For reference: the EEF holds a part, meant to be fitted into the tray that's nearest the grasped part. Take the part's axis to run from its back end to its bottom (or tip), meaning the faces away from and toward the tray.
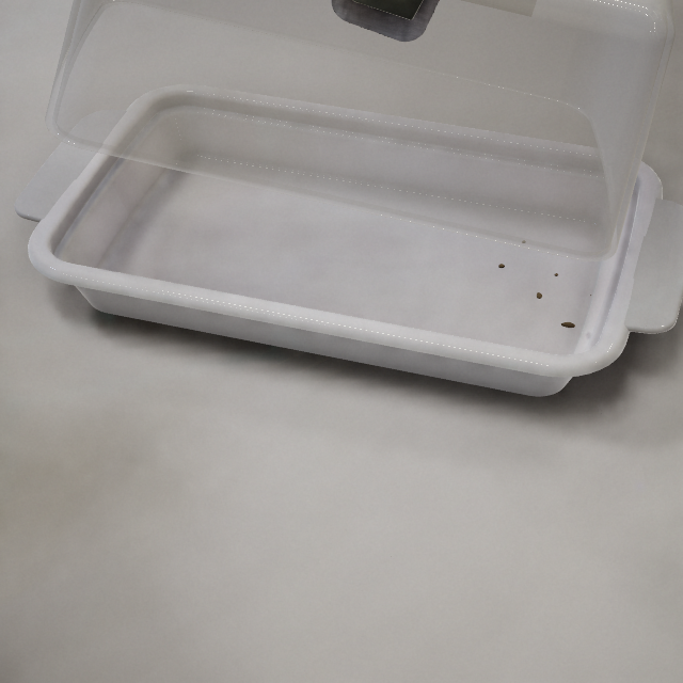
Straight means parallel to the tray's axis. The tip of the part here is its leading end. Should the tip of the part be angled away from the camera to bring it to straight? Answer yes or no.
yes
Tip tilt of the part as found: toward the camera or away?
As found, the tip is tilted 3.7° toward the camera.
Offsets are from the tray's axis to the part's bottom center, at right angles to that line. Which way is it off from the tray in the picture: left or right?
Left
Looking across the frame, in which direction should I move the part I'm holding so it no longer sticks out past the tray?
To the right.
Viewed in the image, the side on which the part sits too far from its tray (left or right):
Left
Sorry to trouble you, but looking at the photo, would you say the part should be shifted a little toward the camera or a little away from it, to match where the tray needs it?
toward
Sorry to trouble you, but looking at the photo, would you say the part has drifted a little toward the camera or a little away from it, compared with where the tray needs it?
away
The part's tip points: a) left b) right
a
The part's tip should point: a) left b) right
b
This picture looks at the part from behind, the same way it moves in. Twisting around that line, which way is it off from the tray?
Counterclockwise.
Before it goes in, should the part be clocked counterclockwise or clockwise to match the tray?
clockwise
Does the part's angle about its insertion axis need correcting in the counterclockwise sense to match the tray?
No.
